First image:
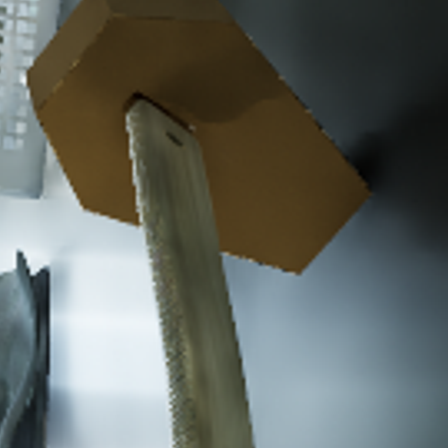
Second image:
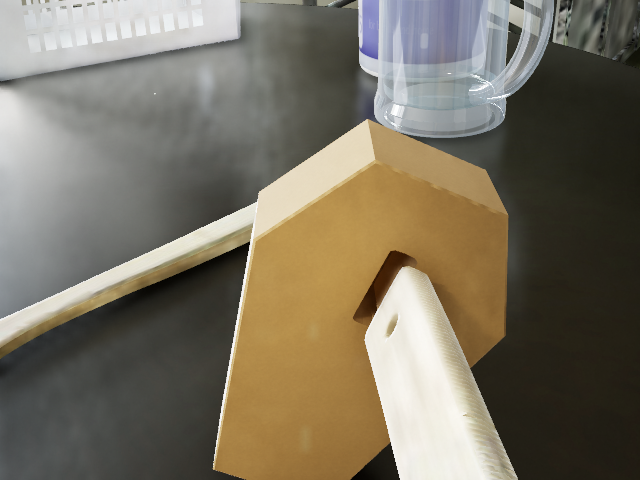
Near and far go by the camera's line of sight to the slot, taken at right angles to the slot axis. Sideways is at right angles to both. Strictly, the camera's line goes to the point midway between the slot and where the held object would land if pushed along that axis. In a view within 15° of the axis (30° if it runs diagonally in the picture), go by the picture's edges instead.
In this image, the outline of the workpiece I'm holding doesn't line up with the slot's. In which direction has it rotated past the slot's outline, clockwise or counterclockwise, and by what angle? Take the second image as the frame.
Clockwise, 1.5°.
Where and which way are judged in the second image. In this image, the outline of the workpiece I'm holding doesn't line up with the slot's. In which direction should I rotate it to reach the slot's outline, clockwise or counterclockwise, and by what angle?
Counterclockwise, 1.5°.
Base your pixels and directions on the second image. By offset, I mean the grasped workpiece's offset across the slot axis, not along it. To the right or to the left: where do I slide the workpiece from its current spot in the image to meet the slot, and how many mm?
To the left, 2.0 mm
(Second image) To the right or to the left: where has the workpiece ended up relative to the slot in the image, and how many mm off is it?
To the right, 2.0 mm
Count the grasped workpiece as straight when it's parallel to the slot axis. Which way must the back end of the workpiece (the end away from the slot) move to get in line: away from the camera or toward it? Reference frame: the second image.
Away from the camera
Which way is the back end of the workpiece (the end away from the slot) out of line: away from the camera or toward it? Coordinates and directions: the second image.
Toward it
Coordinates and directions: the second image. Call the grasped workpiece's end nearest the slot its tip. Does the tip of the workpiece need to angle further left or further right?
Further right
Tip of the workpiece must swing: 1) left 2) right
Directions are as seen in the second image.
2
